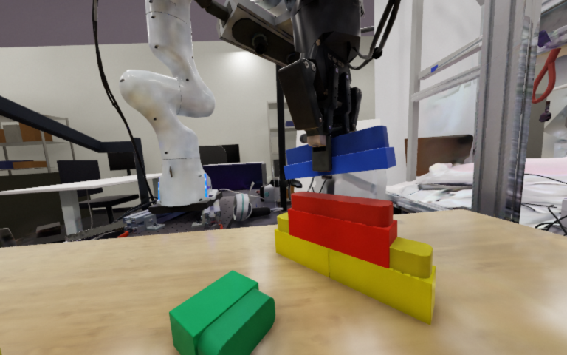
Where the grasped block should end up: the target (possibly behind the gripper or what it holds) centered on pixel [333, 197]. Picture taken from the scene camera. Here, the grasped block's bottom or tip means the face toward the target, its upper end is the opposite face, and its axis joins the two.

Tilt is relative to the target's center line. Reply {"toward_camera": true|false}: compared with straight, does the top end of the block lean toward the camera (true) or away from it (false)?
{"toward_camera": false}

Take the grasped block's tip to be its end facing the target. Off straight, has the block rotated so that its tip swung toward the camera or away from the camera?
Toward the camera

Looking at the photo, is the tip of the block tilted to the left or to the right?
To the right.
